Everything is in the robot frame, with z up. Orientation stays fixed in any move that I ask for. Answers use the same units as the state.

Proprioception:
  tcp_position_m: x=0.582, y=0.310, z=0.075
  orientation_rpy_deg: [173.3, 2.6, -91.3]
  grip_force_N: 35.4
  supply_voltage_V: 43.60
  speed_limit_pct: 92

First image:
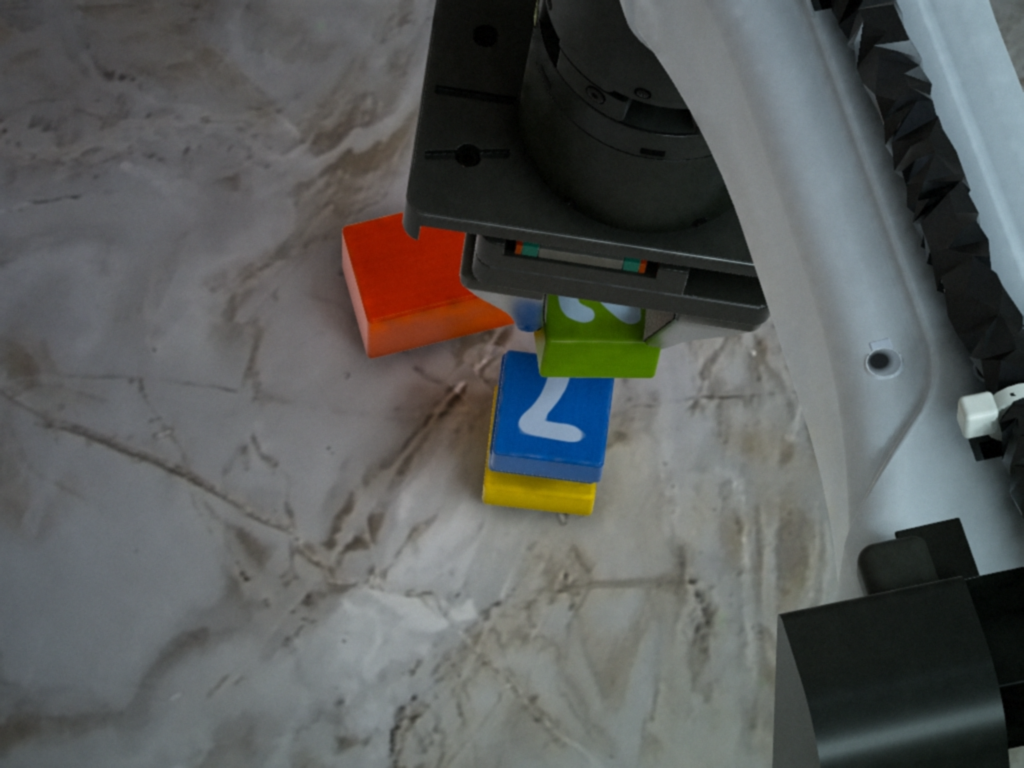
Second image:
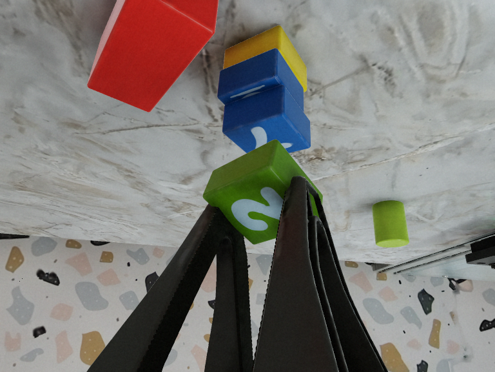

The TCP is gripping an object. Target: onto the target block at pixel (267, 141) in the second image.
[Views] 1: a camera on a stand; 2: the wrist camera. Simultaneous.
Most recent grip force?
35.4 N
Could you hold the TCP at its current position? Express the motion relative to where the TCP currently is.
x=0.000, y=0.000, z=0.000
